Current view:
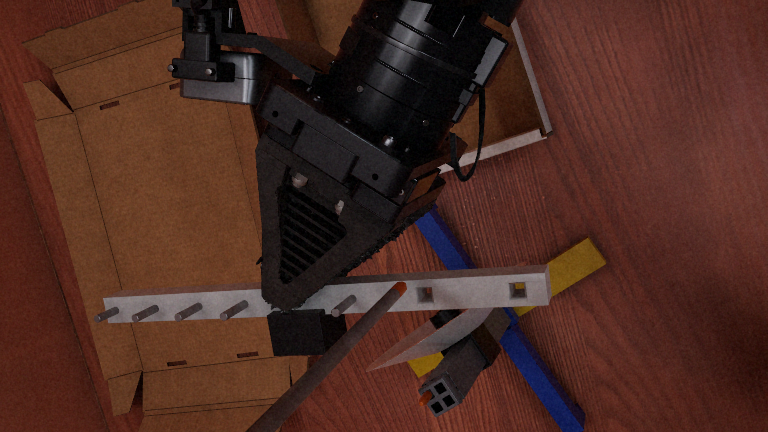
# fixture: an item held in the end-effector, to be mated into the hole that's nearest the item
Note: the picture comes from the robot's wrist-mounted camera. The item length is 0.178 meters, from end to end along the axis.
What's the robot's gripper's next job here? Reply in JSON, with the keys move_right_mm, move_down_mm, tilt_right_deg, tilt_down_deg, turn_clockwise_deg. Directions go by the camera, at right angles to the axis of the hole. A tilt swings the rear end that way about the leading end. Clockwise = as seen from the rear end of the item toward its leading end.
{"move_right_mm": 5.1, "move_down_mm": 8.2, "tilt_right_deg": -1, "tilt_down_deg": -1, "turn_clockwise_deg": 0}
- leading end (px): [403, 284]
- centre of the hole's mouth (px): [424, 295]
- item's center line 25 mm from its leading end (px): [385, 303]
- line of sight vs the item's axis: 23°
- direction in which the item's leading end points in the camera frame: [0.30, -0.19, 0.93]
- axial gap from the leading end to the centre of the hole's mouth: 14.6 mm
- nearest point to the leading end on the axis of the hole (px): [415, 304]
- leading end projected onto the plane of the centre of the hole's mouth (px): [413, 276]
